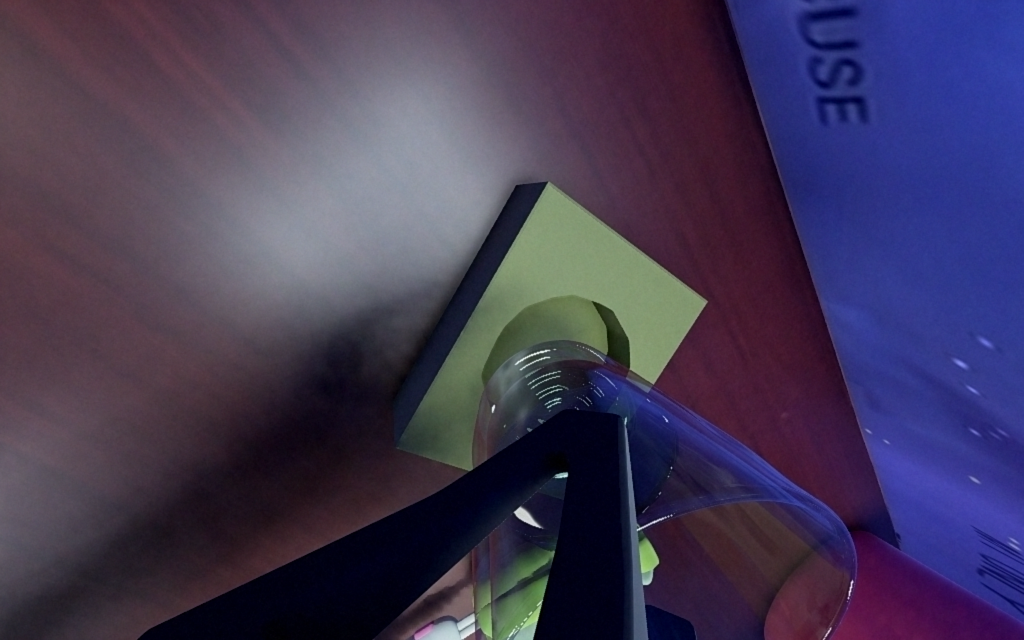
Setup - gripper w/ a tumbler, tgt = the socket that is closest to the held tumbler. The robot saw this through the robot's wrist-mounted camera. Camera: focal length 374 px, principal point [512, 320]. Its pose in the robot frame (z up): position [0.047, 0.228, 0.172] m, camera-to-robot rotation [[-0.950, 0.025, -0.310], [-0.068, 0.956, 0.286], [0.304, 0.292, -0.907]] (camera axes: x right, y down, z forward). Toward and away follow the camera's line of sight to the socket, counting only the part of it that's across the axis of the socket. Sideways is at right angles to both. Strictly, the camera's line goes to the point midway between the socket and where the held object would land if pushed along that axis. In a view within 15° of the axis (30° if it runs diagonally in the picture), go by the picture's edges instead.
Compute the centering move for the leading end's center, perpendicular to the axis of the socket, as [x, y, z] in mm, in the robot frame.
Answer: [-6.2, -12.3, 0.0]
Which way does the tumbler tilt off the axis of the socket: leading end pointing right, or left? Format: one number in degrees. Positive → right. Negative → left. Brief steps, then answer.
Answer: Leading end at [550, 405]
50 mm back along its center line: [600, 498]
If it were straight, that would be at [617, 489]
The difference has a component of 18.3 px left
At about 3.37 px/mm, that's 18.3 / 3.37 = 5.4 mm
Its rear end leans asin(5.4 / 50) = 6° that way, so its leading end points right
Answer: 6
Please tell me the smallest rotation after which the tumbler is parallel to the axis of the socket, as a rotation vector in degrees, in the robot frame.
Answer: [3, -6, 0]
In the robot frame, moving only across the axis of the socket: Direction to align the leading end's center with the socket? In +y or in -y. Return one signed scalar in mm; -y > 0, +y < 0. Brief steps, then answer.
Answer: Move right ≈ 12.9 mm, along [-0.74, -0.68, 0.00]
Move away from the camera ≈ -4.9 mm, along [-0.68, 0.74, 0.00]
y: 12.9 × -0.68 + -4.9 × 0.74 = -12.4 mm
Answer: 12.4
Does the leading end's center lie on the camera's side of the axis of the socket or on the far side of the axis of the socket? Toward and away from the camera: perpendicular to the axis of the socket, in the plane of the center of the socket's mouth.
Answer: far side
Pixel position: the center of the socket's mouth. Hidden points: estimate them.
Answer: [560, 371]
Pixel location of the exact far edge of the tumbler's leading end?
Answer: [588, 447]
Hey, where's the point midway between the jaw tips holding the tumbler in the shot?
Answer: [637, 531]
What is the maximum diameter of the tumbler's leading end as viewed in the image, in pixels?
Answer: 146
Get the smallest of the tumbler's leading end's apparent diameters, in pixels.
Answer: 119
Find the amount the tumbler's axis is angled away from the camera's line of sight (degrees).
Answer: 37
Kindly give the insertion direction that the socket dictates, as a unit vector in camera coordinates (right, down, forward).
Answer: [-0.30, -0.29, 0.91]
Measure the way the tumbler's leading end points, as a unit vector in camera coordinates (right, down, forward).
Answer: [-0.20, -0.34, 0.92]
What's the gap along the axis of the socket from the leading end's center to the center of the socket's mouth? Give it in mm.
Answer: 6.6 mm
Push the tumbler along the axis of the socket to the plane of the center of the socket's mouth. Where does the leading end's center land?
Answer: [544, 398]
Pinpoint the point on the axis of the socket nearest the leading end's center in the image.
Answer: [567, 378]
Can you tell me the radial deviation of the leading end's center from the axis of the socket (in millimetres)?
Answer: 13.7
